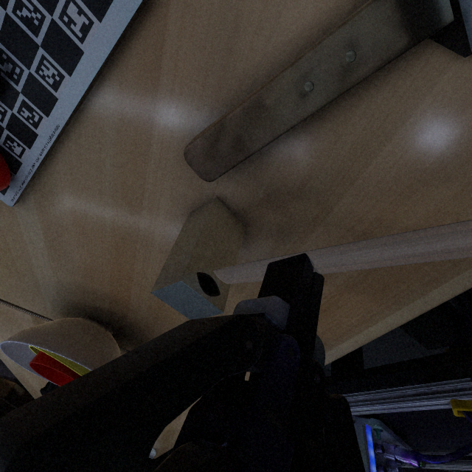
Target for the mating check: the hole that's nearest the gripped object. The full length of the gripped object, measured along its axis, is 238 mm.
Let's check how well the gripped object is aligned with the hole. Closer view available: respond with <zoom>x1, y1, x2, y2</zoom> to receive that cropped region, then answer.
<zoom>180, 230, 290, 340</zoom>
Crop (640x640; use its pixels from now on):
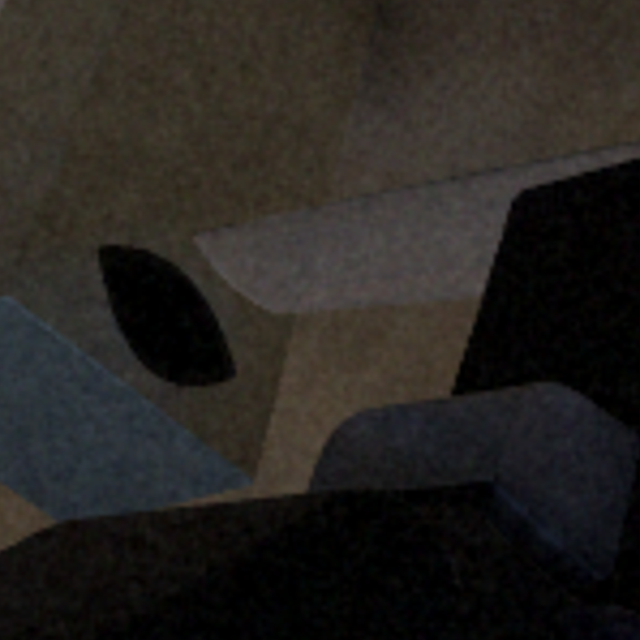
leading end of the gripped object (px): (233, 275)
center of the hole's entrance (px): (166, 319)
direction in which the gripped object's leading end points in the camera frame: [-0.67, 0.20, 0.72]
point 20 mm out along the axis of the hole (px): (309, 270)
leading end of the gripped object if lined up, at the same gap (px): (188, 312)
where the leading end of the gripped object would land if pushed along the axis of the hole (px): (212, 283)
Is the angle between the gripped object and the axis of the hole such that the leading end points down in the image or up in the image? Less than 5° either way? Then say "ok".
up
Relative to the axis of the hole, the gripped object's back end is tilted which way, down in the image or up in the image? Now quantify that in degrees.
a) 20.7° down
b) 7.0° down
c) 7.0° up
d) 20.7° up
b
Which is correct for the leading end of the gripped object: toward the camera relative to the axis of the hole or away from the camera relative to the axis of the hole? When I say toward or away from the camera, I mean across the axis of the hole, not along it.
away
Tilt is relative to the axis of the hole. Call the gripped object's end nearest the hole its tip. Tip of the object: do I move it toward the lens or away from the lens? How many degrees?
Toward the lens, 10.3°
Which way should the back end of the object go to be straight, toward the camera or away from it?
Away from the camera, by 10.3°.
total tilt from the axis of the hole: 12.4°
